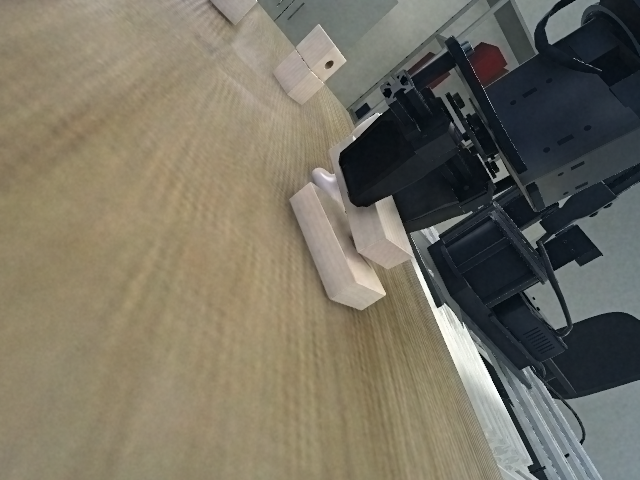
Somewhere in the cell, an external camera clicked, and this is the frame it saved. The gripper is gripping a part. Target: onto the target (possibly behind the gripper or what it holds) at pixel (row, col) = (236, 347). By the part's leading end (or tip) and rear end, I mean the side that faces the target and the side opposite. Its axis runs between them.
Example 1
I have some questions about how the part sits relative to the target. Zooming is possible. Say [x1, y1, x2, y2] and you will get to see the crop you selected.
[200, 90, 450, 340]
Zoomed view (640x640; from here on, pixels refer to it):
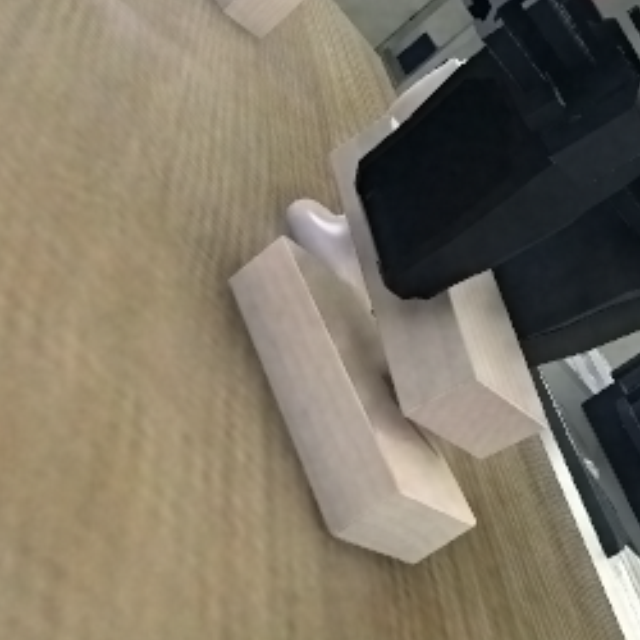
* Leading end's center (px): (401, 303)
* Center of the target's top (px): (378, 374)
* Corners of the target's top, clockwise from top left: (282, 230), (361, 288), (481, 526), (401, 489)
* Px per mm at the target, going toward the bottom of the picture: 5.3
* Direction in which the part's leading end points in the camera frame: [-0.79, 0.44, 0.43]
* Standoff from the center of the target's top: 10.5 mm
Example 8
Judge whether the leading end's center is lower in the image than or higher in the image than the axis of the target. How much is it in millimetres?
8.2 mm higher
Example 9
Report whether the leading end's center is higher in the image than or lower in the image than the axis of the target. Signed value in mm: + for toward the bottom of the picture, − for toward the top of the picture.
-8.2
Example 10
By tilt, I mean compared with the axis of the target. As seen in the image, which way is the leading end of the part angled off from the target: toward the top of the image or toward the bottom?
top
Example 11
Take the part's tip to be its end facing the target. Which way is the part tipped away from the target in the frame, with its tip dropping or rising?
rising
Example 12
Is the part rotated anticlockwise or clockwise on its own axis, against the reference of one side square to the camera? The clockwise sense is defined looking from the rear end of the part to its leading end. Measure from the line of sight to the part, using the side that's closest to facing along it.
Clockwise
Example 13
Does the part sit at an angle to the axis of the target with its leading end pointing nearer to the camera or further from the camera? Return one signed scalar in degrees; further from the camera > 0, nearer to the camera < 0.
6
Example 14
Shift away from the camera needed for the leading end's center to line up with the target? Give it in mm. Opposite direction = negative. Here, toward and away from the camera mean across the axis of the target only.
-5.4
